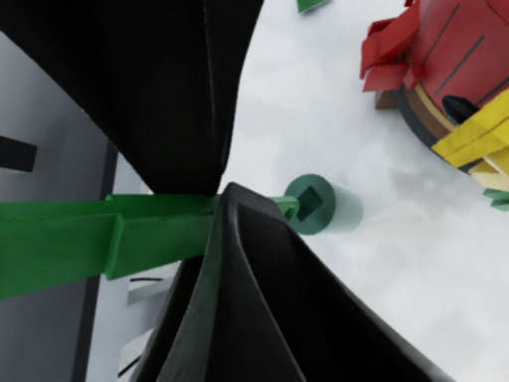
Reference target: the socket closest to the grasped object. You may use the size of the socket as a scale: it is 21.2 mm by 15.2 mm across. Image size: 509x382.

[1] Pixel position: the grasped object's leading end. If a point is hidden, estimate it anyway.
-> [292, 211]

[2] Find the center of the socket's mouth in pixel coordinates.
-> [305, 203]

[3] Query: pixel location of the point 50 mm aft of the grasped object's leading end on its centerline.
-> [234, 219]

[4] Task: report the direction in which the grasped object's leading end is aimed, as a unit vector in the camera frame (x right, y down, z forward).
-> [0.63, 0.01, 0.78]

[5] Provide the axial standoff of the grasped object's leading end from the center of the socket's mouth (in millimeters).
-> 14.7 mm

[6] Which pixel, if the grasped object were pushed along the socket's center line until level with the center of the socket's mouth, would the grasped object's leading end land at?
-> [306, 213]

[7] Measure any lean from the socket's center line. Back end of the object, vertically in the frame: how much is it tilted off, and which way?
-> 8°, down

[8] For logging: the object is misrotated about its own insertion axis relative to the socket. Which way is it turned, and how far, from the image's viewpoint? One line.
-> counterclockwise 17 degrees

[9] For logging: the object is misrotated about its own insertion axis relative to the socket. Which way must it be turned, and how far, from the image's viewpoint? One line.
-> clockwise 17 degrees

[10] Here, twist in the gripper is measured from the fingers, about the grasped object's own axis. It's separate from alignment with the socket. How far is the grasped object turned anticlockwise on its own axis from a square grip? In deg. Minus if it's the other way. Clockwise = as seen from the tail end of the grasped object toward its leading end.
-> 15

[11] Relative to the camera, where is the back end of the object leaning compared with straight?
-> Toward the camera
